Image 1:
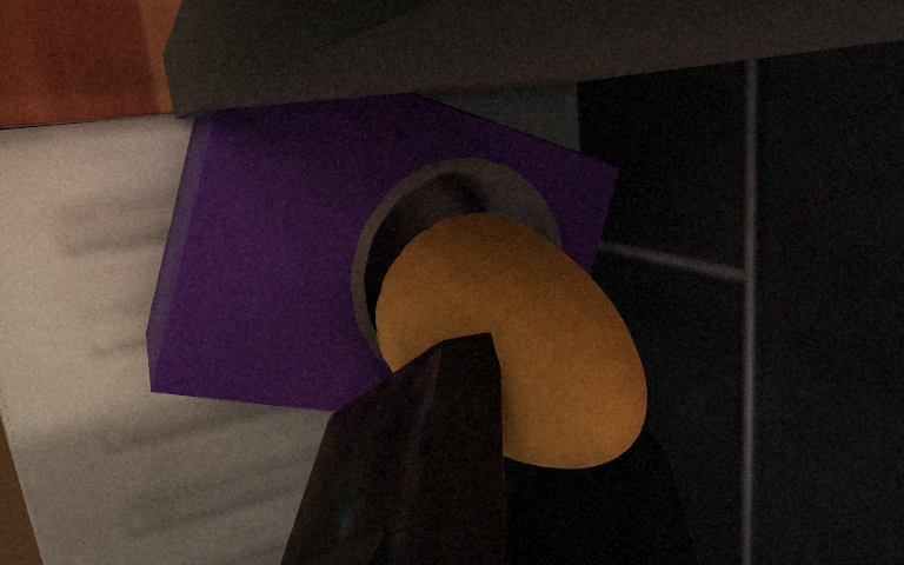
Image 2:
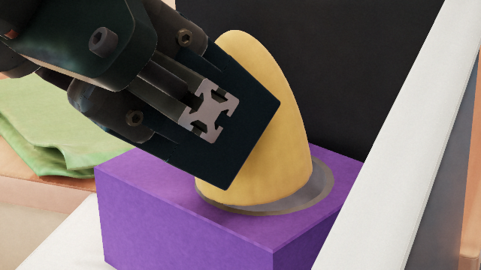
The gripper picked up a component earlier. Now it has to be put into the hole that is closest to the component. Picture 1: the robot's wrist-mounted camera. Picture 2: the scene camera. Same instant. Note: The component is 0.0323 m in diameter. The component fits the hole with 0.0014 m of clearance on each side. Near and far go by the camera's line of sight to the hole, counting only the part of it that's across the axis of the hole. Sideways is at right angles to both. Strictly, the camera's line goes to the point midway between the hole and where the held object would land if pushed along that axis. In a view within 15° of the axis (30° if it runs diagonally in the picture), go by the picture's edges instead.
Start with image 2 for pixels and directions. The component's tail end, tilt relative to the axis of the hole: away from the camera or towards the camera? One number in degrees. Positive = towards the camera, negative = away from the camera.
3
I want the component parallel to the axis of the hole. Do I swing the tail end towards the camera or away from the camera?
Away
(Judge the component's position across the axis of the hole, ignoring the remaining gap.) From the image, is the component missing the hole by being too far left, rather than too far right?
Yes
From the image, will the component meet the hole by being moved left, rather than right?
No
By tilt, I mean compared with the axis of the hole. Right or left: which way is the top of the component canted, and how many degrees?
Left, 5 degrees
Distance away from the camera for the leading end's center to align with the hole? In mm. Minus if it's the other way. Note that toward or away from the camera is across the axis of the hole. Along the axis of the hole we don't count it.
3.9
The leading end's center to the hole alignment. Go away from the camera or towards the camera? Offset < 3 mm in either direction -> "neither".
Away
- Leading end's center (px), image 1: (470, 309)
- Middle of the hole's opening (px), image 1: (464, 277)
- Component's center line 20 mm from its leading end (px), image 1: (526, 354)
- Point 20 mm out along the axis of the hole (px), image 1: (526, 302)
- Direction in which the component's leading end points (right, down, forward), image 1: [-0.36, -0.27, 0.89]
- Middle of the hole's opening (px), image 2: (264, 178)
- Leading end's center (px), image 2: (254, 174)
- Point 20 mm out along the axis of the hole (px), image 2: (262, 115)
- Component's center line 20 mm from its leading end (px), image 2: (245, 110)
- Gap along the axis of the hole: 3.8 mm
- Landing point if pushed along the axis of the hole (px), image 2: (254, 185)
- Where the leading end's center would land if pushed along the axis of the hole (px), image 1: (460, 304)
